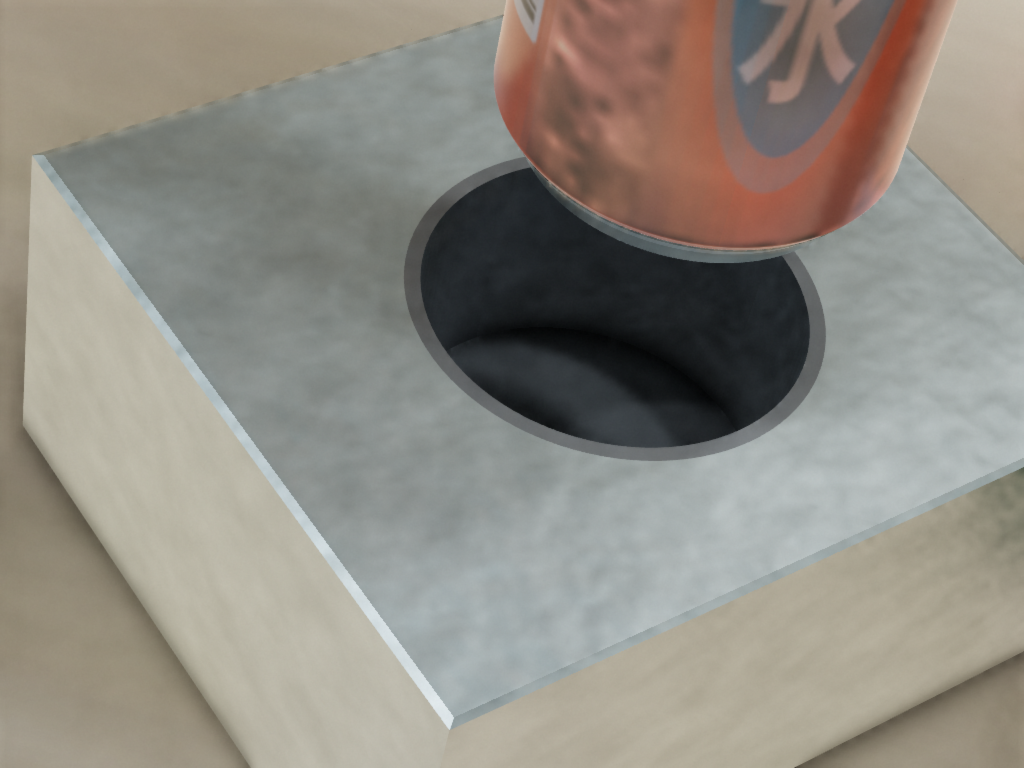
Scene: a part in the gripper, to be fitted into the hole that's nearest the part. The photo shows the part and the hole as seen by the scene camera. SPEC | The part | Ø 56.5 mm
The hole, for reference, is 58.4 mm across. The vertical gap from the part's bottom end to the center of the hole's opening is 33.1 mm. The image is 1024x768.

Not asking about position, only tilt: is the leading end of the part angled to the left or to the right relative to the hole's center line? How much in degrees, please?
1 degree right

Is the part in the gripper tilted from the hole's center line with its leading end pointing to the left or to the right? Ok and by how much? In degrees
1 degree right

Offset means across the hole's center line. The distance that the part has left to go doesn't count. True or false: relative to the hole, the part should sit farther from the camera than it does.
True

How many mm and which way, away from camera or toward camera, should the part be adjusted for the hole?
0.9 mm away from the camera.
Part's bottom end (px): [688, 142]
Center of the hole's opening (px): [616, 297]
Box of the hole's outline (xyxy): [420, 162, 809, 447]
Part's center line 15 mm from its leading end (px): [711, 58]
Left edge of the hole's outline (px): [426, 244]
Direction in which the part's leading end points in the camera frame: [-0.15, 0.67, 0.72]
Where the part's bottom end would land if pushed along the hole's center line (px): [640, 309]
